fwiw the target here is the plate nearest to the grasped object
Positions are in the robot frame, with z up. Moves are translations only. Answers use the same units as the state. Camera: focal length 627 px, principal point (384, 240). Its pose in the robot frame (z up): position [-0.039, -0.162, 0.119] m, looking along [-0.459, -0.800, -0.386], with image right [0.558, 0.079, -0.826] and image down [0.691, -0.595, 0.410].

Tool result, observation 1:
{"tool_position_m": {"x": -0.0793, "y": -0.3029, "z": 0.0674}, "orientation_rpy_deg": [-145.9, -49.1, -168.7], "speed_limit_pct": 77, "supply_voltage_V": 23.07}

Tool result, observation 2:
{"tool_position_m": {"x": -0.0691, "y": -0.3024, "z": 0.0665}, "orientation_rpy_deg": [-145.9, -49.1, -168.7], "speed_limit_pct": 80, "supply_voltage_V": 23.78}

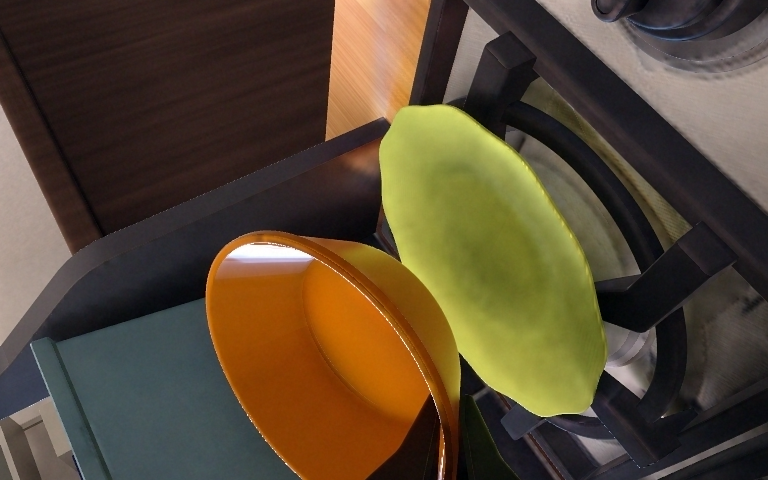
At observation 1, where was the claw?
{"x": -0.0793, "y": -0.3029, "z": 0.0674}

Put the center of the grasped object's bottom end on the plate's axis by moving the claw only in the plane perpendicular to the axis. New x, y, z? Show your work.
Now at {"x": -0.0691, "y": -0.3024, "z": 0.0665}
Move by {"x": -0.0040, "y": -0.0022, "z": 0.0000}
x: -0.0691 - 0.0040 = -0.0731
y: -0.3024 - 0.0022 = -0.3046
z: 0.0665 + 0.0000 = 0.0665
Final answer: {"x": -0.0731, "y": -0.3046, "z": 0.0665}

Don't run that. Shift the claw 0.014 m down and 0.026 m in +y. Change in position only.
{"x": 0.0000, "y": 0.0260, "z": -0.0140}
